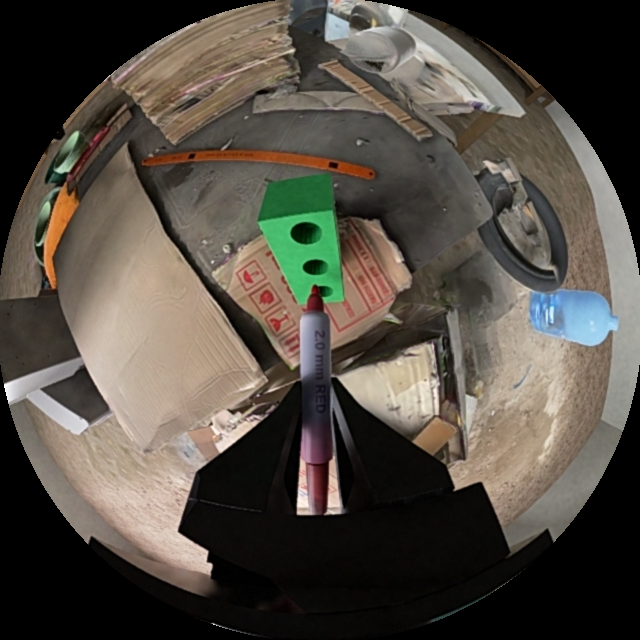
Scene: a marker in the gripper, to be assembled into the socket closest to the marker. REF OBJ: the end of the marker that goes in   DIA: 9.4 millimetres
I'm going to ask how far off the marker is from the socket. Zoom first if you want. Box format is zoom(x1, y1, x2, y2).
zoom(280, 250, 380, 350)
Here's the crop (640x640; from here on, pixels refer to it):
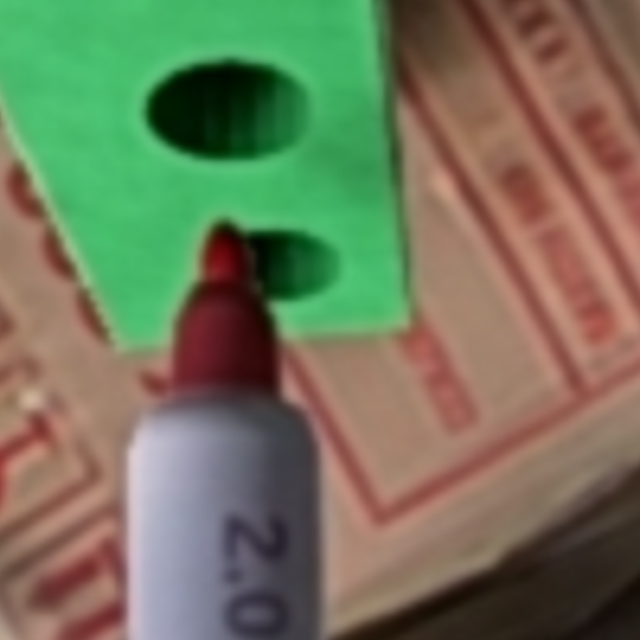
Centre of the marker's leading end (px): (224, 219)
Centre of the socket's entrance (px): (229, 113)
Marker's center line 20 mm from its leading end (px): (226, 450)
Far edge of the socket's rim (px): (229, 162)
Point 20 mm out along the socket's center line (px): (228, 310)
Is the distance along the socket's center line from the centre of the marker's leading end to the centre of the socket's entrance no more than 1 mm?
No
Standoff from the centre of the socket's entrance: 10.0 mm
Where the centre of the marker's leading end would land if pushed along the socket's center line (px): (225, 126)
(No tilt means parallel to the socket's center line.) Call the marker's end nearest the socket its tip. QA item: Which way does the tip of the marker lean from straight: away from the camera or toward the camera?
The tip leans 15° toward the camera.
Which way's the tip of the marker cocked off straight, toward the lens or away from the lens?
Toward
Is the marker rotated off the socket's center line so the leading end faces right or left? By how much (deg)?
1° left
